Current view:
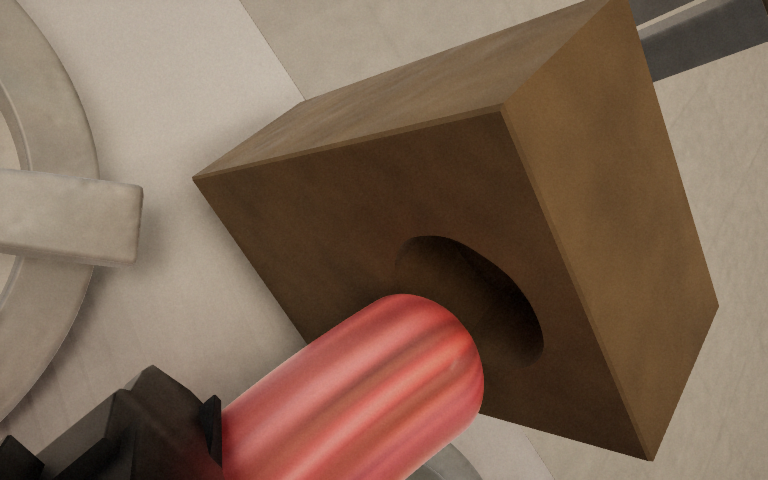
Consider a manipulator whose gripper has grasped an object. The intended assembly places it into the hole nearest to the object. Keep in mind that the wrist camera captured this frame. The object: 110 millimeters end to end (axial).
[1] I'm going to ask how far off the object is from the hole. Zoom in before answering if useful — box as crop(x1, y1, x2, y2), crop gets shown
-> crop(300, 140, 640, 480)
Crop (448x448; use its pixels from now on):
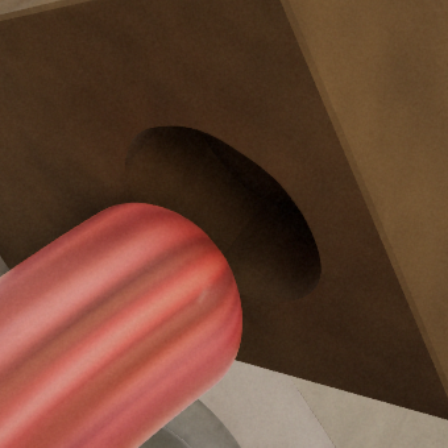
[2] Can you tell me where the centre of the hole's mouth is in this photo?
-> (216, 217)
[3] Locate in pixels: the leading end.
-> (200, 236)
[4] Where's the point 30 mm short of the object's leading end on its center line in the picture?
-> (39, 408)
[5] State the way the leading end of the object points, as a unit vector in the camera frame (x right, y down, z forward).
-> [0.69, -0.65, 0.33]
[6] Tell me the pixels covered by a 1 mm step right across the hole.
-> 7.5
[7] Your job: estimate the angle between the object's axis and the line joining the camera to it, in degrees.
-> 71°
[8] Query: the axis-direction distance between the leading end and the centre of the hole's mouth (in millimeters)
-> 3.0 mm
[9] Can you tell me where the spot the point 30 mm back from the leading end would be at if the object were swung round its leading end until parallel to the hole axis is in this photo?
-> (58, 415)
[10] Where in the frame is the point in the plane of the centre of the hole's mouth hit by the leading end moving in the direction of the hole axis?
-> (211, 221)
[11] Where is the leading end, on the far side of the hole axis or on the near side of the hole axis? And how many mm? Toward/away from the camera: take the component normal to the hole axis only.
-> Far side, 1.6 mm
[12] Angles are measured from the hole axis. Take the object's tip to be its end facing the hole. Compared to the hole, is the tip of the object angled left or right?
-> Right.
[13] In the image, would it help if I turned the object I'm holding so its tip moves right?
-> No
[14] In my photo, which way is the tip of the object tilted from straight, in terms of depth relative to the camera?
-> Toward the camera
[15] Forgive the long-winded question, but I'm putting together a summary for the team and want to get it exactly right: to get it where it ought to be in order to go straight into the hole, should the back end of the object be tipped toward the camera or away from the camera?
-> Toward
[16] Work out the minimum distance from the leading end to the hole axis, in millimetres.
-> 1.6 mm
